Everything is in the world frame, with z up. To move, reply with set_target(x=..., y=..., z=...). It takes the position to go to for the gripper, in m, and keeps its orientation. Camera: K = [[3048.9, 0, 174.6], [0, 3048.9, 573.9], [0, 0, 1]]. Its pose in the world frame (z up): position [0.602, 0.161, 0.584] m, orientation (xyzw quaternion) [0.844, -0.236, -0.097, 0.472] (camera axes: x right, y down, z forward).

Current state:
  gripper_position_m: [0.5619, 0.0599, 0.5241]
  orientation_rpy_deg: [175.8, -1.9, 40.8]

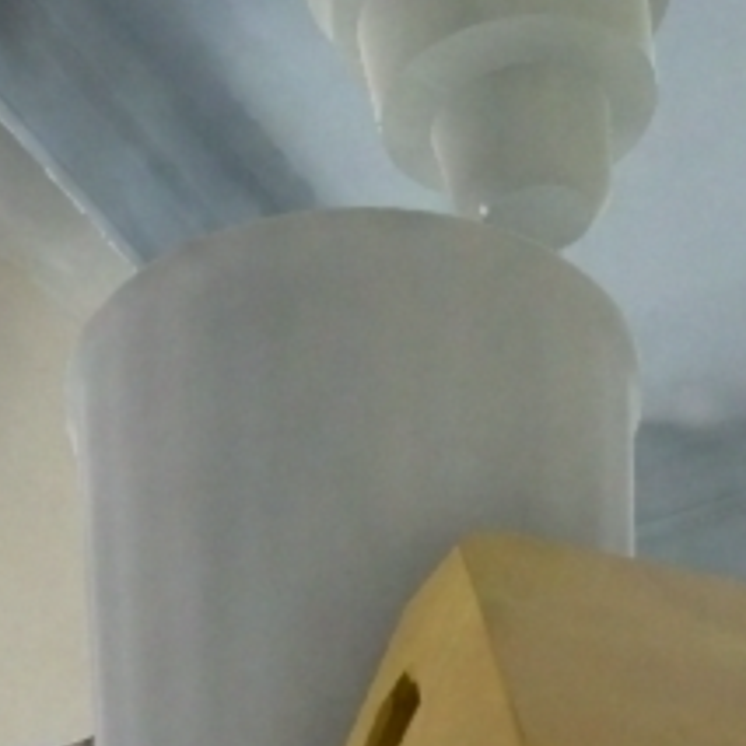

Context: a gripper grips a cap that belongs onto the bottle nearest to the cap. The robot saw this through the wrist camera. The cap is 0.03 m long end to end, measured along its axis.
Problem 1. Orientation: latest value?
[175.8, -1.9, 40.8]
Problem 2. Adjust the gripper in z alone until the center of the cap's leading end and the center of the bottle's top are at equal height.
set_target(x=0.5619, y=0.0599, z=0.5160)
